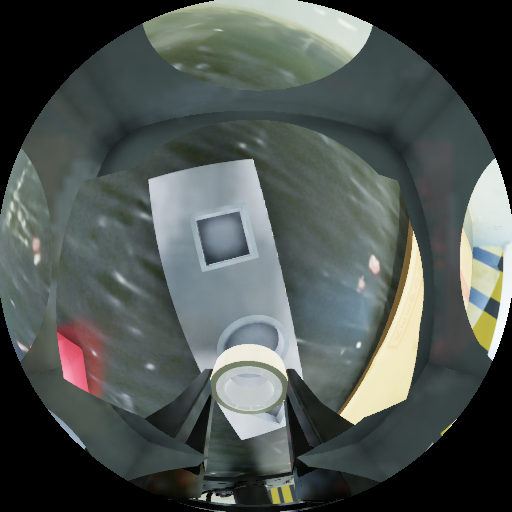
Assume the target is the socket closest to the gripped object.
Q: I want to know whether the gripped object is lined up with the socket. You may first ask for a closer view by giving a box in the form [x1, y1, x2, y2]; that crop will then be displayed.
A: [170, 290, 310, 430]
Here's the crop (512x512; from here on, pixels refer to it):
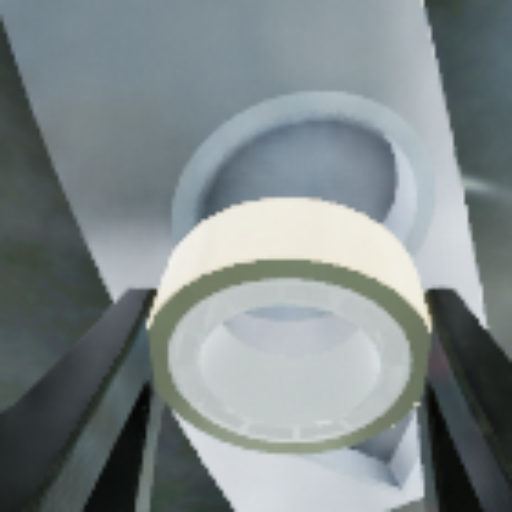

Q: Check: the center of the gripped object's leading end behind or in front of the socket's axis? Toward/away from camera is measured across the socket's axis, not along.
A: behind

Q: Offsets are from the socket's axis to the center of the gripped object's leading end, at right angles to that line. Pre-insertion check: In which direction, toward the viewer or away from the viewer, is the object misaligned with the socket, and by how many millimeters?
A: Away from the viewer, 3.2 mm

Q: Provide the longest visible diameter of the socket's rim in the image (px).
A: 226 px

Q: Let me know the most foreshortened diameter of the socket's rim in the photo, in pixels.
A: 186 px

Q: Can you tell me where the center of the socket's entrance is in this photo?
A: (309, 216)

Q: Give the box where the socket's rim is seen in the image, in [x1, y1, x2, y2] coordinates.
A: [195, 114, 416, 305]

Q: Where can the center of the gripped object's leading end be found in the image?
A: (291, 303)

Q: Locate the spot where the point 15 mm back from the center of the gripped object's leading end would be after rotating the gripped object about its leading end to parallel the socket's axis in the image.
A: (313, 359)

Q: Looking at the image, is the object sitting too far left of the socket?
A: Yes

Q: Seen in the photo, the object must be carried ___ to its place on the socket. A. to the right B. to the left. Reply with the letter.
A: A

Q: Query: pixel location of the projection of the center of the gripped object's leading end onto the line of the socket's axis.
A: (337, 269)

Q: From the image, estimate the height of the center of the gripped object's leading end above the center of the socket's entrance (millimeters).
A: 18.8 mm

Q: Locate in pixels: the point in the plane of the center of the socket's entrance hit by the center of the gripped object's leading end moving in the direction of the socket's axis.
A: (270, 246)

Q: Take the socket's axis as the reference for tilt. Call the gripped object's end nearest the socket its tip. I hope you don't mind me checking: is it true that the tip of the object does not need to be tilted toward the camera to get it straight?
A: No

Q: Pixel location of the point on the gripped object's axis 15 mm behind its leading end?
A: (289, 360)
